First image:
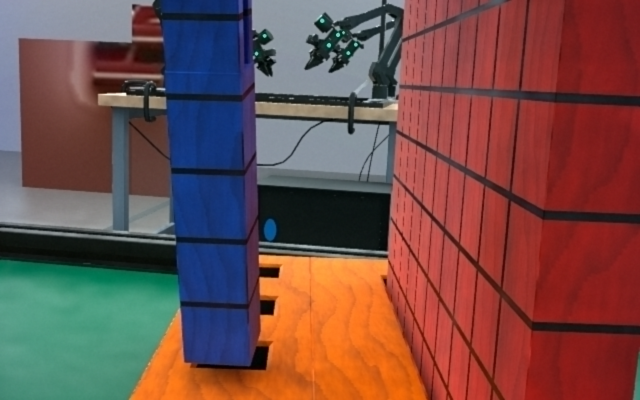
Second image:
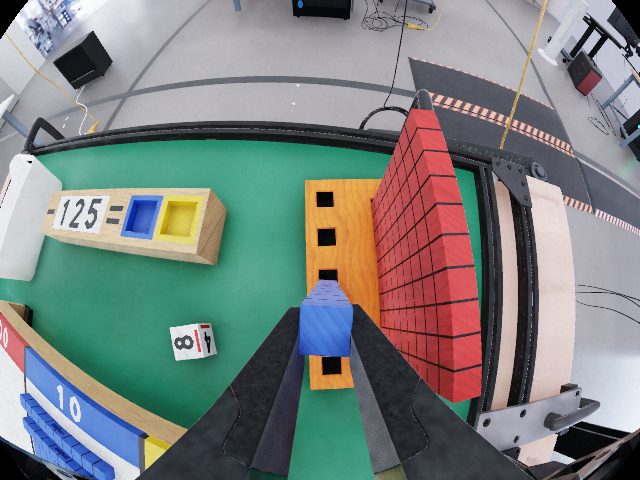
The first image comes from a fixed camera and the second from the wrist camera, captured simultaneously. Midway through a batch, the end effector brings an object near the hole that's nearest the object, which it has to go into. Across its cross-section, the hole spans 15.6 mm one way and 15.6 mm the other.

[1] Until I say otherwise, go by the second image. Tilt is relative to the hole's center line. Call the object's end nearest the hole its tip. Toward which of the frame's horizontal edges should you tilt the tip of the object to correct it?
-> Toward the bottom edge
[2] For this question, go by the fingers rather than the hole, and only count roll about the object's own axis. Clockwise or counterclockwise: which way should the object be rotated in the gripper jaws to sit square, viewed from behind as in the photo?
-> Counterclockwise
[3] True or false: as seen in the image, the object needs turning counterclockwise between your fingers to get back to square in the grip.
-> True
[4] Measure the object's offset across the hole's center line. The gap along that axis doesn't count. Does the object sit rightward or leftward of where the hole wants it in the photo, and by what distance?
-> Leftward, 1 mm
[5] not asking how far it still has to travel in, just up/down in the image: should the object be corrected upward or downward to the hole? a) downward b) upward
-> b
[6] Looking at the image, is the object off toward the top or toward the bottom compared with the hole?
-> It's off toward the bottom of the image.
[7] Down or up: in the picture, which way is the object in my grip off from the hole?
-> down
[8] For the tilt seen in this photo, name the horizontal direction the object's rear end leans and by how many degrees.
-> Left, 2°
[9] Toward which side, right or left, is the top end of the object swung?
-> left
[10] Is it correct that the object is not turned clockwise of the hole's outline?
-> No
